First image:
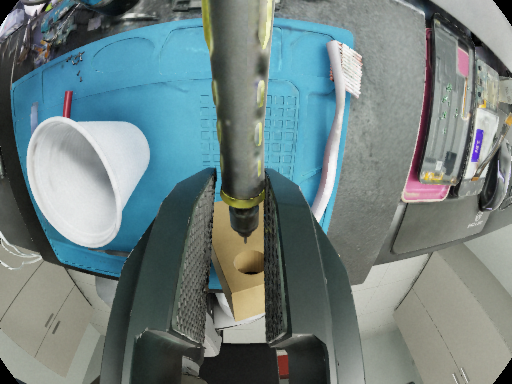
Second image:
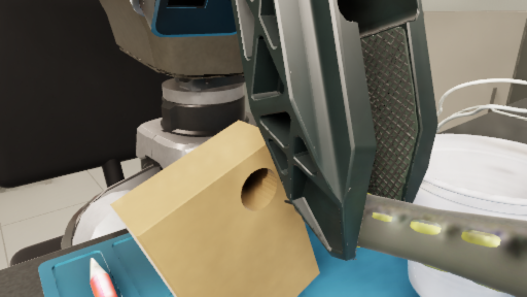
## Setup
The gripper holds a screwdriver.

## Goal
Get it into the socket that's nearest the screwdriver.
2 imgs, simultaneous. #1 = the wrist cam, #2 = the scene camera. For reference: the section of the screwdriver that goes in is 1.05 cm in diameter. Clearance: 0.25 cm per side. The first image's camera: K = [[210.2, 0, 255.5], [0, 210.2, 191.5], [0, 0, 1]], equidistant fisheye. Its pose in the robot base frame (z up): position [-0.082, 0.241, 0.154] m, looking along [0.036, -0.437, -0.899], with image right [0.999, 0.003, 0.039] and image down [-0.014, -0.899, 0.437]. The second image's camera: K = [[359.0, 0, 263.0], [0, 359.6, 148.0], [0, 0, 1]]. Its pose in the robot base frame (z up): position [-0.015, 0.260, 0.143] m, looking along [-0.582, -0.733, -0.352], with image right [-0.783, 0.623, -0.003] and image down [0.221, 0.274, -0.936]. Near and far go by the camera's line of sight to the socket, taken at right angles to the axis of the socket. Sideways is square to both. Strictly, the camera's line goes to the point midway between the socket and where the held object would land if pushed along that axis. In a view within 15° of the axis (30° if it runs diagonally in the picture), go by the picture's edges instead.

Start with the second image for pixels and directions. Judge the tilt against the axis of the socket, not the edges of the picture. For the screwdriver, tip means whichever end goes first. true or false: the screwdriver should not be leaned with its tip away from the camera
true
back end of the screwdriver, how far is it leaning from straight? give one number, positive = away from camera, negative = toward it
-9°
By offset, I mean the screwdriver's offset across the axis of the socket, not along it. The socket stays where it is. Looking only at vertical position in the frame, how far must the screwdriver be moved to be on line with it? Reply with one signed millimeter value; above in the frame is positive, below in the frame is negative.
-1 mm
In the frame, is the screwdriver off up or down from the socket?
up
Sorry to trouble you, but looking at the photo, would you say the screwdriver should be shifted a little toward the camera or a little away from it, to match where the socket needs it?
toward
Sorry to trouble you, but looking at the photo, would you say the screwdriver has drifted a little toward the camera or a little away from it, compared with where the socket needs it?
away
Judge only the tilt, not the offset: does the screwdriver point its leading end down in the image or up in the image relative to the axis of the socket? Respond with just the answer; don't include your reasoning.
Down
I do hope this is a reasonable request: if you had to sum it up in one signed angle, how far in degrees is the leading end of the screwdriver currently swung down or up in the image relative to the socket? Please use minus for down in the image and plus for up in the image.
-11°
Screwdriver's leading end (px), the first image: (245, 243)
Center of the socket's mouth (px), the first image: (251, 261)
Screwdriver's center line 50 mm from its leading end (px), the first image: (241, 126)
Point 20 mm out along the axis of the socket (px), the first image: (250, 225)
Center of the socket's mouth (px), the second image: (259, 189)
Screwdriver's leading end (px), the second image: (284, 201)
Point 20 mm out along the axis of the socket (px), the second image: (300, 213)
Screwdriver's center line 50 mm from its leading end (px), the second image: (439, 238)
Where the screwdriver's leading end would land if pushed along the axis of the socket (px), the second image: (264, 189)
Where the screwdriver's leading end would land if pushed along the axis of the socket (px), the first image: (246, 260)
